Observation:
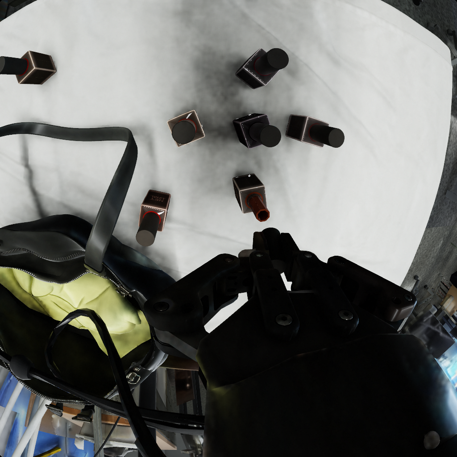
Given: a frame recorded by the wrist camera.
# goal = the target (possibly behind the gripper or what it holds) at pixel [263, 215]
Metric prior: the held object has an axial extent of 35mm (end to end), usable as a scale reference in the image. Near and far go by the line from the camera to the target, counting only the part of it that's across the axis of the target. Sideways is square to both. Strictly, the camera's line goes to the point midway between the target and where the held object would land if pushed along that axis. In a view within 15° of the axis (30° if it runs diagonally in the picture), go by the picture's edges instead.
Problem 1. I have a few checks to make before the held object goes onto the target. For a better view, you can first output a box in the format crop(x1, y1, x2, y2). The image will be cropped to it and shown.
crop(230, 170, 340, 280)
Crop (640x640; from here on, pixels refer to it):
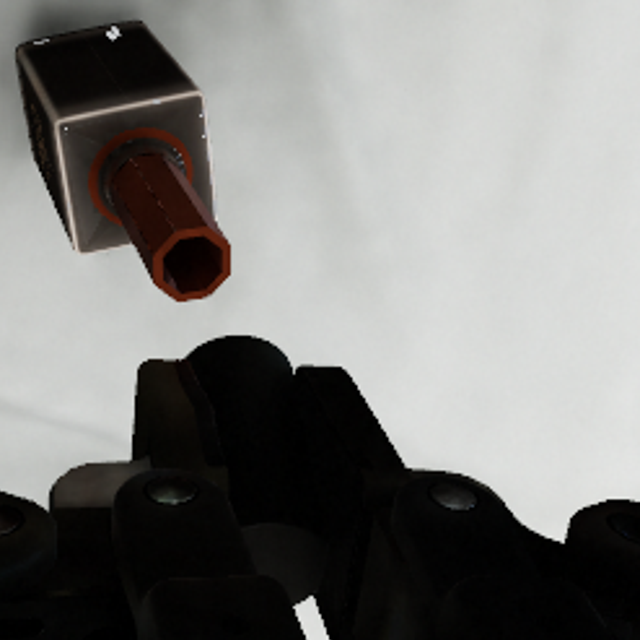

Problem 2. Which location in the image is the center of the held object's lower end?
[233, 381]

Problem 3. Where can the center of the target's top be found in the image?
[192, 265]

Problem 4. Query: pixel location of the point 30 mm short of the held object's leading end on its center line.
[257, 542]

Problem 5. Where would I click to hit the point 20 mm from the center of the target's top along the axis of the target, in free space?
[232, 332]

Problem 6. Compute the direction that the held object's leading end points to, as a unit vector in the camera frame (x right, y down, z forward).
[0.04, -0.62, 0.78]

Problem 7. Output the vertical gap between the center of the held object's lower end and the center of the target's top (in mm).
20.0 mm

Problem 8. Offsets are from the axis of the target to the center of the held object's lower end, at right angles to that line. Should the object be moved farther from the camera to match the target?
No

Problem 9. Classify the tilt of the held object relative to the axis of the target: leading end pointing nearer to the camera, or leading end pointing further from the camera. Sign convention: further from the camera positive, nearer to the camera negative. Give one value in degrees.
-2

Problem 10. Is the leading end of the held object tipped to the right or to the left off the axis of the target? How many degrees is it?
right, 13°

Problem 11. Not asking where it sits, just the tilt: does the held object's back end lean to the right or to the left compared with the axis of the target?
left
